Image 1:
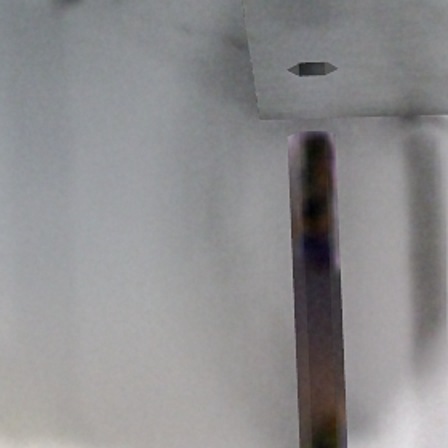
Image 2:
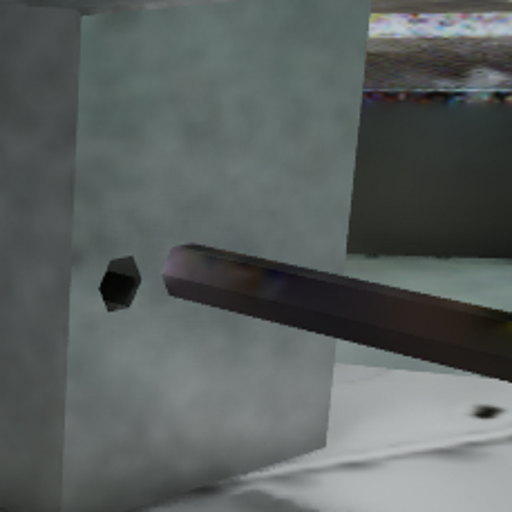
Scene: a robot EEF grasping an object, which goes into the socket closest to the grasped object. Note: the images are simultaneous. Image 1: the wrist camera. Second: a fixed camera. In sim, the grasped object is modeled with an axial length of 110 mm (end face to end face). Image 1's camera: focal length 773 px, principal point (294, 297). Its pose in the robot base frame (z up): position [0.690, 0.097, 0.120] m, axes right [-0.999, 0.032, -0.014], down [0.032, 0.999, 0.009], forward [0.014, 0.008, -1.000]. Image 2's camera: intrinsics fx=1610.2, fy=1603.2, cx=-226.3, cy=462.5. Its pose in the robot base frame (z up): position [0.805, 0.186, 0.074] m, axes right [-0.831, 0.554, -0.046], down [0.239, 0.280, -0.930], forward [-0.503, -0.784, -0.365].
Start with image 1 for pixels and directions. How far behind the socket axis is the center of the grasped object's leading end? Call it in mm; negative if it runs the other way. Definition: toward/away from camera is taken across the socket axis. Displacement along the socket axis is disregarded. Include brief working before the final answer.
Image 1: leading end at (311, 135), socket at (312, 69)
Image 2: leading end at (180, 269), socket at (120, 284)
Let g be the gap along the axis, d the offset away from image 1's camera, and s the offset to the right in image 1
s ≈ -0.4 mm
In image 1 it looks 7.1 mm out along the axis: 0.96 g + 0.27 d = 7.1
In image 2 it looks -2.9 mm across the axis (down is positive): 0.93 d - 0.37 s = -2.9
Solving: g = 8.3 mm, d = -3.3 mm
=> -3.3

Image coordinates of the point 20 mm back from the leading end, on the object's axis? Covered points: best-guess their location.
(318, 312)

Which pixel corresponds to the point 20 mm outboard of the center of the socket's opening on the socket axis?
(318, 240)

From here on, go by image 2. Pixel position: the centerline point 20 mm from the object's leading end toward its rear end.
(352, 310)

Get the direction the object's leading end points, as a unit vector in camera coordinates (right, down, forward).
[-0.56, -0.27, 0.78]

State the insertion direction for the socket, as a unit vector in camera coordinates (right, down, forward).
[-0.55, -0.28, 0.78]

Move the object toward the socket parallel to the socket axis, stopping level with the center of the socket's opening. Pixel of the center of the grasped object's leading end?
(118, 254)

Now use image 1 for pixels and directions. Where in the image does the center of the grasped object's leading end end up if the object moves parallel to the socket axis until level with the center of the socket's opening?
(308, 61)
